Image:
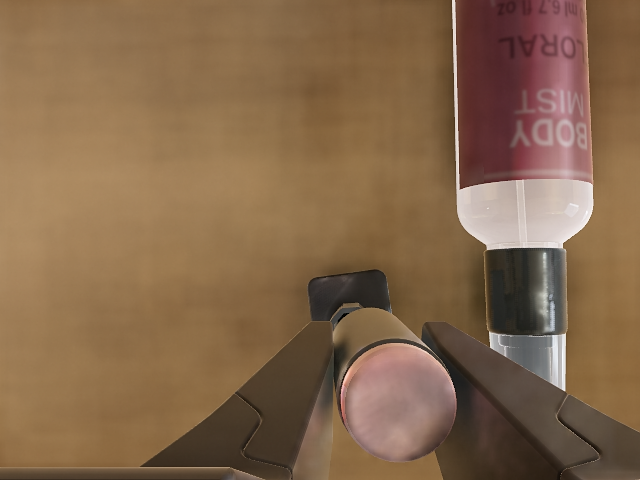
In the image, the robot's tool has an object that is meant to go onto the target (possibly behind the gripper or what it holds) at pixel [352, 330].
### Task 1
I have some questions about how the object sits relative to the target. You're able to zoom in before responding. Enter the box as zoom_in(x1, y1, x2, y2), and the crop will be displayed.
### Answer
zoom_in(270, 280, 430, 440)
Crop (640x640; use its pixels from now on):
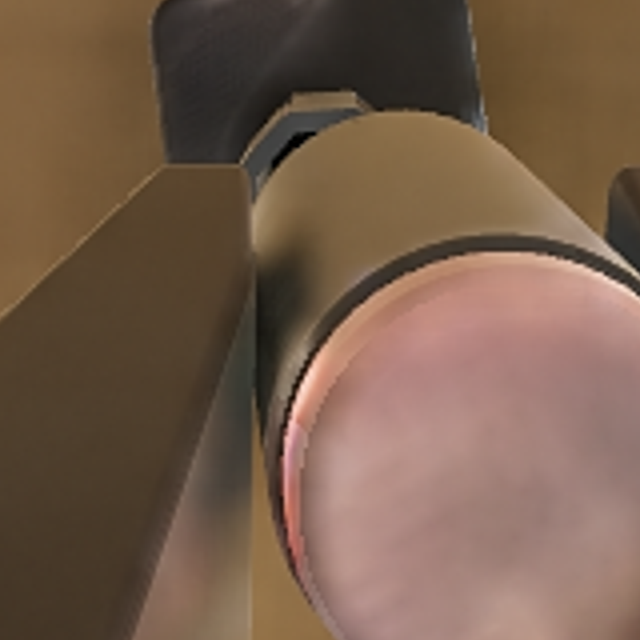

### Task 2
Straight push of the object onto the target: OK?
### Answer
No. Tilt the object's tail end 3° left and 3° toward the top of the picture, pivoting on its leading end. Move the object 4 mm left and 1 mm toward the top of the picture. Then guide it straight on.
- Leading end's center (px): [401, 272]
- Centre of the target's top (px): [329, 202]
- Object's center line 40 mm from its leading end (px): [494, 453]
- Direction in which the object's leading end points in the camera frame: [0.00, 0.02, 1.00]
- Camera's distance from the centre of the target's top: 15.6 cm
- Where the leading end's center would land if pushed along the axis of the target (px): [385, 224]
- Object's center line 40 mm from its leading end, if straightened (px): [440, 390]
